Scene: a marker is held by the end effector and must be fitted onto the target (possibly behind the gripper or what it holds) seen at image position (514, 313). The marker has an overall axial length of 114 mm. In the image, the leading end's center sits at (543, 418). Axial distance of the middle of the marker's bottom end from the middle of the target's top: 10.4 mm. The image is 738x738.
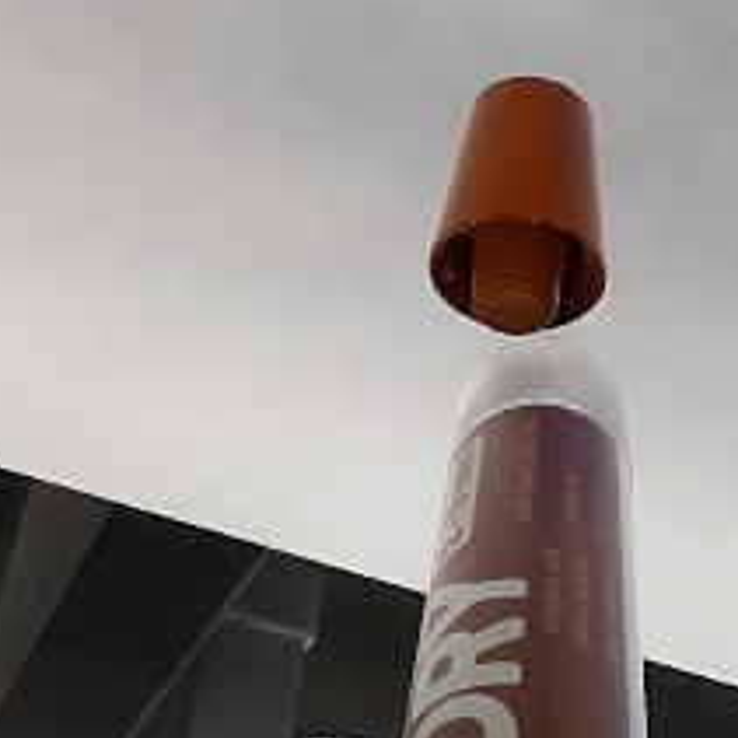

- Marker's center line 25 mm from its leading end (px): (537, 525)
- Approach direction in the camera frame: [0.03, -0.83, 0.56]
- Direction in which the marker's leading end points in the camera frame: [-0.03, -0.43, 0.90]
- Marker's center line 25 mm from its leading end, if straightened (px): (527, 628)
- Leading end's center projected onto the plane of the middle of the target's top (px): (549, 340)
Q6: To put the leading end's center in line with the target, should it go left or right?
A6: Left
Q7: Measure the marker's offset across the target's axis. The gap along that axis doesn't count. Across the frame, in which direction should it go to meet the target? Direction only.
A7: left
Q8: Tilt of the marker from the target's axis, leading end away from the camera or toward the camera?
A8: Away
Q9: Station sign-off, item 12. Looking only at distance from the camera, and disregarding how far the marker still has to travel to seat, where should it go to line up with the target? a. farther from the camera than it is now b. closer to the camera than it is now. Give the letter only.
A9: b
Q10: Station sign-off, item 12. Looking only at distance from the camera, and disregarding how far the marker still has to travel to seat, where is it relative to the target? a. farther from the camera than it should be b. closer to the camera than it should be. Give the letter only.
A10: a
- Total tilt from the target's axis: 31 deg
